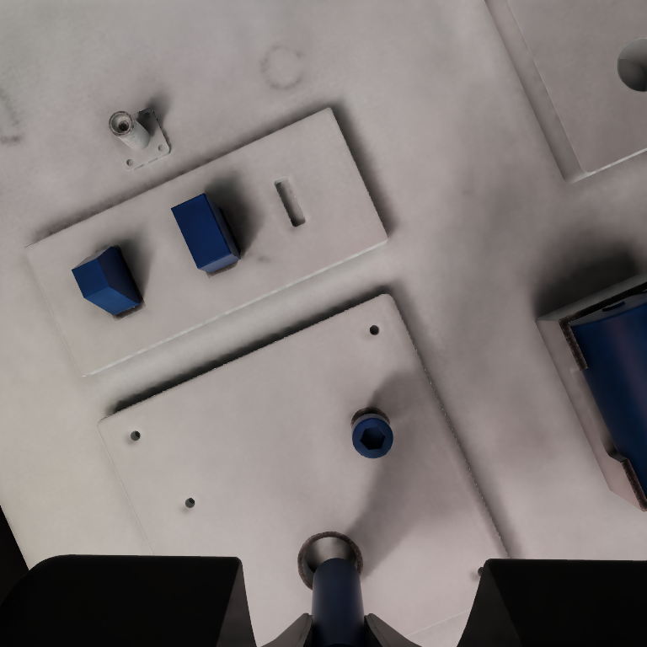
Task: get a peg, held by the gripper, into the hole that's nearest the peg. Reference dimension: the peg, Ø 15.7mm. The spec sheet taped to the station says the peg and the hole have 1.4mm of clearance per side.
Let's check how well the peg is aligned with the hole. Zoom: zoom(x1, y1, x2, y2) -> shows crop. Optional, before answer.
zoom(250, 477, 420, 647)
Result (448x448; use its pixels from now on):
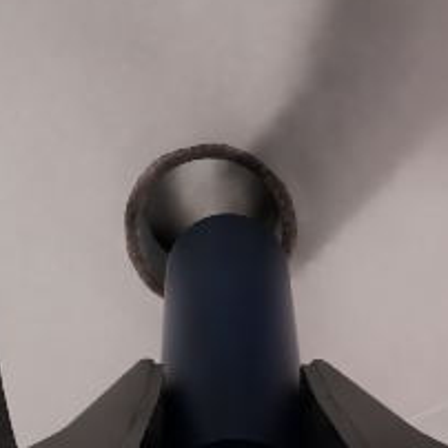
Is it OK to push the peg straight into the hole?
Not yet. Move the peg 2 mm left and 4 mm toward the camera. Then push it straight in.
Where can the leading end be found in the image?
[227, 273]
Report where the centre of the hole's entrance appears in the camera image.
[211, 229]
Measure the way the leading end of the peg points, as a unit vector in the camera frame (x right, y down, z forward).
[0.01, 0.01, 1.00]
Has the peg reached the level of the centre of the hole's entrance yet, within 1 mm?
no
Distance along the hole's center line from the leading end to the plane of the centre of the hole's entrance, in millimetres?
4 mm
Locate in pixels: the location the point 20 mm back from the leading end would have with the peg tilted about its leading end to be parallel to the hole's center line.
[227, 362]
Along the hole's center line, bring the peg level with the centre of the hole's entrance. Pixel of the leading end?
[227, 256]
